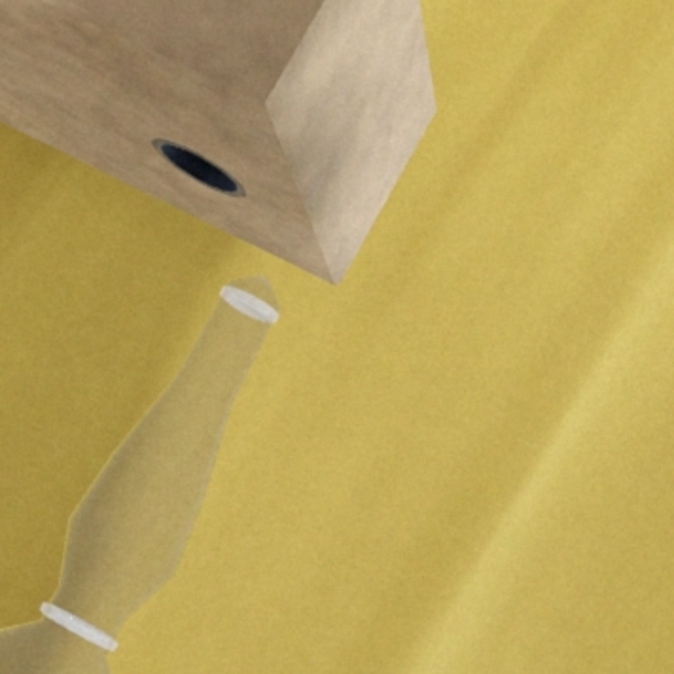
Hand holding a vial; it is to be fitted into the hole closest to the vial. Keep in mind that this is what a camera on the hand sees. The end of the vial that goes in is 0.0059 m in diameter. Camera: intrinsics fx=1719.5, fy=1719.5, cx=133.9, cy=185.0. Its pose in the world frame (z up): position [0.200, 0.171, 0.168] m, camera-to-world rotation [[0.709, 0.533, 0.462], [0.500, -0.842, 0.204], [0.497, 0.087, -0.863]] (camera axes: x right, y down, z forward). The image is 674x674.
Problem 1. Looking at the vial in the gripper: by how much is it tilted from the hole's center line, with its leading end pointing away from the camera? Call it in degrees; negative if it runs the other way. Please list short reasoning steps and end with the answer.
If it were straight, the vial would be seen about 79° from end-on
It's seen about 79° from end-on
Its back end leans 79 - 79 = 0°
Answer: 0
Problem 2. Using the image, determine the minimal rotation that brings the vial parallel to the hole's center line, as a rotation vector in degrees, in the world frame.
[1, 0, -2]
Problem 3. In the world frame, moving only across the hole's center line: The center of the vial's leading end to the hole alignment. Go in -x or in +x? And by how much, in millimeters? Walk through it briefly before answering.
Move right ≈ -9.0 mm, along [0.85, 0.00, 0.52]
Move away from the camera ≈ -2.8 mm, along [0.52, 0.00, -0.85]
x: -9.0 × 0.85 + -2.8 × 0.52 = -9.1 mm
Answer: -x, 9.1 mm
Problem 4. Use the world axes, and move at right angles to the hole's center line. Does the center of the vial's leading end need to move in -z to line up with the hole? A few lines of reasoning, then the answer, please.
Move right ≈ -9.0 mm, along [0.85, 0.00, 0.52]
Move away from the camera ≈ -2.8 mm, along [0.52, 0.00, -0.85]
z: -9.0 × 0.52 + -2.8 × -0.85 = -2.3 mm
Answer: Yes
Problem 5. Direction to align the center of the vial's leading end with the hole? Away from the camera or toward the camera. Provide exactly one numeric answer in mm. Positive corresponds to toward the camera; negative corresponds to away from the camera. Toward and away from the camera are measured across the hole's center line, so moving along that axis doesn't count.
2.8
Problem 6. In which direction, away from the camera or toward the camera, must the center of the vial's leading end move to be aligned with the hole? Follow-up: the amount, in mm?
Toward, 2.8 mm
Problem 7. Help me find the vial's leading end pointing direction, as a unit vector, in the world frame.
[-0.03, 1.00, -0.01]
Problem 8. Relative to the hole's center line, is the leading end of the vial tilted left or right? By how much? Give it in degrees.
Left, 2°
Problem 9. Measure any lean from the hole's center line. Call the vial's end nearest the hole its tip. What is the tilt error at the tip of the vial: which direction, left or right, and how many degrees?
Left, 2°
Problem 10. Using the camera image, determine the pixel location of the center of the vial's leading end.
(266, 273)
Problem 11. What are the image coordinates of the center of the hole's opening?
(199, 168)
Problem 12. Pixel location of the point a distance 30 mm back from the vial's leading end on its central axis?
(91, 603)
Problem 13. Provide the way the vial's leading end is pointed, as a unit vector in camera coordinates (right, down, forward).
[0.47, -0.86, 0.20]
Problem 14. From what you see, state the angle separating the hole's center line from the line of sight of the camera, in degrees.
77°
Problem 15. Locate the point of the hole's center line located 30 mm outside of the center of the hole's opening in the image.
(9, 491)
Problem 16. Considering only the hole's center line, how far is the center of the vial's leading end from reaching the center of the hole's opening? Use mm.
4.2 mm
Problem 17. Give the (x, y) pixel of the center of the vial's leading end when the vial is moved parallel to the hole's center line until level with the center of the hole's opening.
(290, 230)
